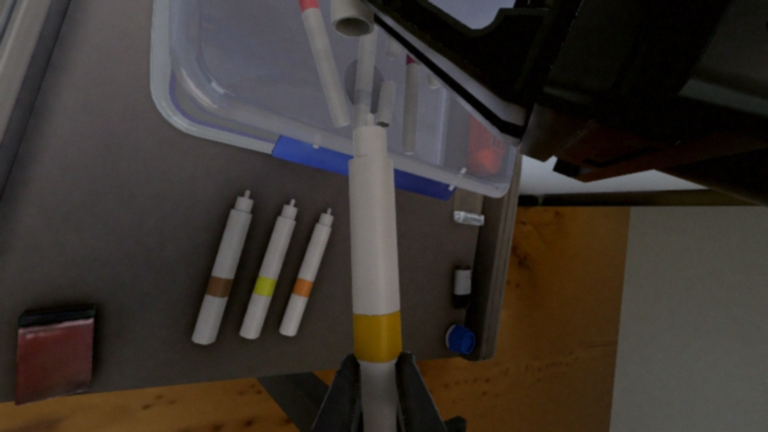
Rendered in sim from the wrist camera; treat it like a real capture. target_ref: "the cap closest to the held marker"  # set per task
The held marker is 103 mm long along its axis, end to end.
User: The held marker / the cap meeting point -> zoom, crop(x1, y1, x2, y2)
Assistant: crop(220, 0, 510, 290)
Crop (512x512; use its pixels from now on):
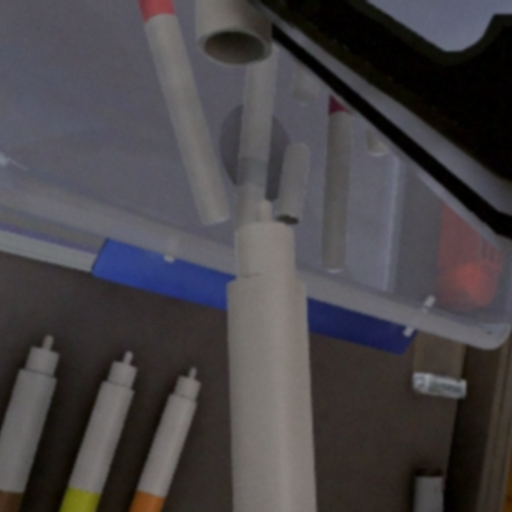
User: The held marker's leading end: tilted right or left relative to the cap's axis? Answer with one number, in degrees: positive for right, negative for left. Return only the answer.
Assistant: -1
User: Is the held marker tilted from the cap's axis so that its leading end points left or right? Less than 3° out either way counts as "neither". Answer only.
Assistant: neither
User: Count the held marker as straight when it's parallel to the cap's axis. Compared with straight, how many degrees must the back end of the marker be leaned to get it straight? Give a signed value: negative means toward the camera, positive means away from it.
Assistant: +10°
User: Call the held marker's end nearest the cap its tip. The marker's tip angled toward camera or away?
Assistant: away
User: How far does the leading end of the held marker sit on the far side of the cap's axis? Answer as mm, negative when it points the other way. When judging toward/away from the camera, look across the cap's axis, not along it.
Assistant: -4.7
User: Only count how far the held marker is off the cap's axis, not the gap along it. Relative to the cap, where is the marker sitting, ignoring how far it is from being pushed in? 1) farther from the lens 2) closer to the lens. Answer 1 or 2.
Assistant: 2
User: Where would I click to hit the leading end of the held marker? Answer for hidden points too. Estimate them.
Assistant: [263, 199]
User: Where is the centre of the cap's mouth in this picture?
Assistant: [234, 48]
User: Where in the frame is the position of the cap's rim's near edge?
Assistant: [233, 31]
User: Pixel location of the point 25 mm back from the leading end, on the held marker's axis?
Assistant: [268, 338]
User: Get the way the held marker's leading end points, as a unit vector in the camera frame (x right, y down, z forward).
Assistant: [-0.04, -0.99, 0.12]
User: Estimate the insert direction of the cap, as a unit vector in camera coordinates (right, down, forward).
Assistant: [-0.01, -1.00, -0.05]
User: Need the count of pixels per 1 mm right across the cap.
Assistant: 5.5
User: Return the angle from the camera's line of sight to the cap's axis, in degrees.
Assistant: 62
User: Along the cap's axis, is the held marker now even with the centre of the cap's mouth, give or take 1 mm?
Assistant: no
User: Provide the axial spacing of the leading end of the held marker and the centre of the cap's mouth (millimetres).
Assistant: 28.3
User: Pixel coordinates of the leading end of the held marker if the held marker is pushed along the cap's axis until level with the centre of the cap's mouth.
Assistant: [261, 35]
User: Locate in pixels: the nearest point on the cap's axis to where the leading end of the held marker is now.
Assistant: [236, 206]
